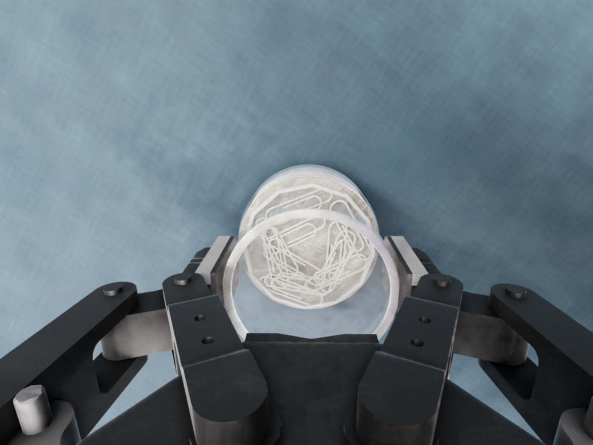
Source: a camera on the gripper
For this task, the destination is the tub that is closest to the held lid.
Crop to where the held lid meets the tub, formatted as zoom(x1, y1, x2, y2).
zoom(140, 90, 460, 410)
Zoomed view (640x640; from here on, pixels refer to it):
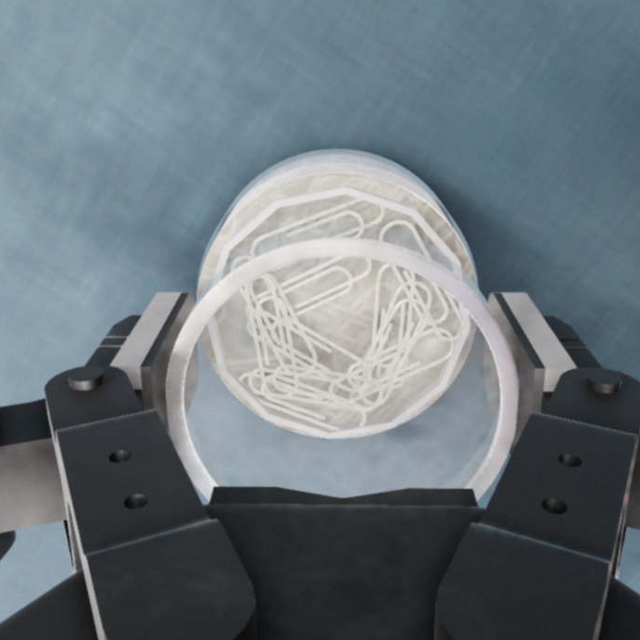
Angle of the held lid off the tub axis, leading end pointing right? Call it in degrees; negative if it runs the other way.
0
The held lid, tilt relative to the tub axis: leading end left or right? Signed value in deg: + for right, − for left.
0
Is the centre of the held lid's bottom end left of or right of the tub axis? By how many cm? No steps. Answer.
0.0 cm
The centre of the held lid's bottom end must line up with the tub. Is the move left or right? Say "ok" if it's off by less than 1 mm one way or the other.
ok
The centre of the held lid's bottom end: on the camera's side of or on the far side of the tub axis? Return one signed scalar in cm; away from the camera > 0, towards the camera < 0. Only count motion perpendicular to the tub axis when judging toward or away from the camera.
0.6
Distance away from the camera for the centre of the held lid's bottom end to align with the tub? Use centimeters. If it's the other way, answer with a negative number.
-0.6
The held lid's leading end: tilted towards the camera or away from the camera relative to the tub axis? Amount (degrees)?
Towards, 2°
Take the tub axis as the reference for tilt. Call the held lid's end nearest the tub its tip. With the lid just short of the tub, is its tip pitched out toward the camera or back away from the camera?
Out toward the camera
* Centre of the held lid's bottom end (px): (340, 378)
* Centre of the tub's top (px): (337, 319)
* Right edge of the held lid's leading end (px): (504, 376)
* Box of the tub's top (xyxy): [204, 187, 470, 438]
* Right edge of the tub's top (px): (471, 316)
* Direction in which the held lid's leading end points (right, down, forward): [0.03, -0.31, 0.95]
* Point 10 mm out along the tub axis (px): (337, 337)
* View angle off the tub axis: 20°
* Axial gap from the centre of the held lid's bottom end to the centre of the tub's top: 1.5 cm
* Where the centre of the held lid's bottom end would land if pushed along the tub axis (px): (339, 347)
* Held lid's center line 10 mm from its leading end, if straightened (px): (341, 402)
